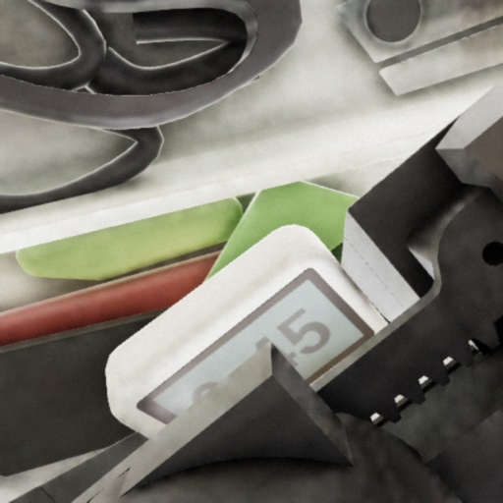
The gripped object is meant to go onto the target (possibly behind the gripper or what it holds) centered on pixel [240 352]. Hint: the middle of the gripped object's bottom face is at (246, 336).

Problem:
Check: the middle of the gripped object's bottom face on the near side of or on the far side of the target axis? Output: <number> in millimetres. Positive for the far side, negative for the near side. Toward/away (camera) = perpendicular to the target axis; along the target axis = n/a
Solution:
-14.1

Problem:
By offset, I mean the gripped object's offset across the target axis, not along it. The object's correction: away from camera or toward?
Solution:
Away from the camera.

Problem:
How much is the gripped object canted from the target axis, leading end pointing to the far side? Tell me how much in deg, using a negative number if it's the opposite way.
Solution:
-14

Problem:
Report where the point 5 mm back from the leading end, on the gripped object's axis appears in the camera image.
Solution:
(251, 345)

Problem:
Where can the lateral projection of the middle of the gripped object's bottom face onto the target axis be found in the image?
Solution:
(250, 379)

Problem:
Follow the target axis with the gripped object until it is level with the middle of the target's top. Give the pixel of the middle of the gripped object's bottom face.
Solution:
(237, 313)
